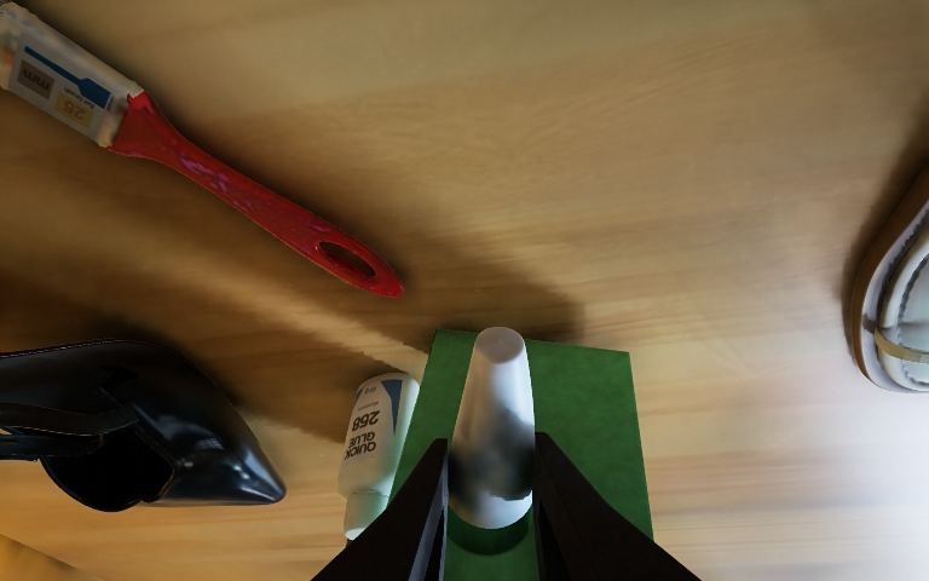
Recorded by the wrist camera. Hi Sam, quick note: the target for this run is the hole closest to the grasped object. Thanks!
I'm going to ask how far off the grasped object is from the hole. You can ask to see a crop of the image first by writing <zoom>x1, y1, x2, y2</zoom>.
<zoom>300, 261, 620, 581</zoom>
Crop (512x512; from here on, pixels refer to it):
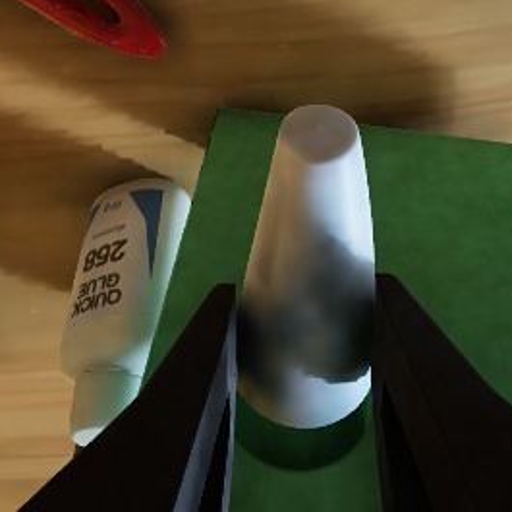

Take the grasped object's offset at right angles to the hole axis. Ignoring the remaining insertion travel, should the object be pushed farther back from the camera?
Yes.

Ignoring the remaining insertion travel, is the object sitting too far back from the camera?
No.

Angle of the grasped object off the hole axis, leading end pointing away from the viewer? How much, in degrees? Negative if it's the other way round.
0
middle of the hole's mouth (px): (295, 391)
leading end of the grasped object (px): (301, 358)
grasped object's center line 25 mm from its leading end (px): (307, 278)
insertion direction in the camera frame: [-0.01, 0.74, 0.68]
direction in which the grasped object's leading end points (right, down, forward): [0.00, 0.73, 0.68]
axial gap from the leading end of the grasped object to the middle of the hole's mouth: 26.4 mm
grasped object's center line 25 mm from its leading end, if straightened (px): (308, 277)
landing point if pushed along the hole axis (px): (295, 422)
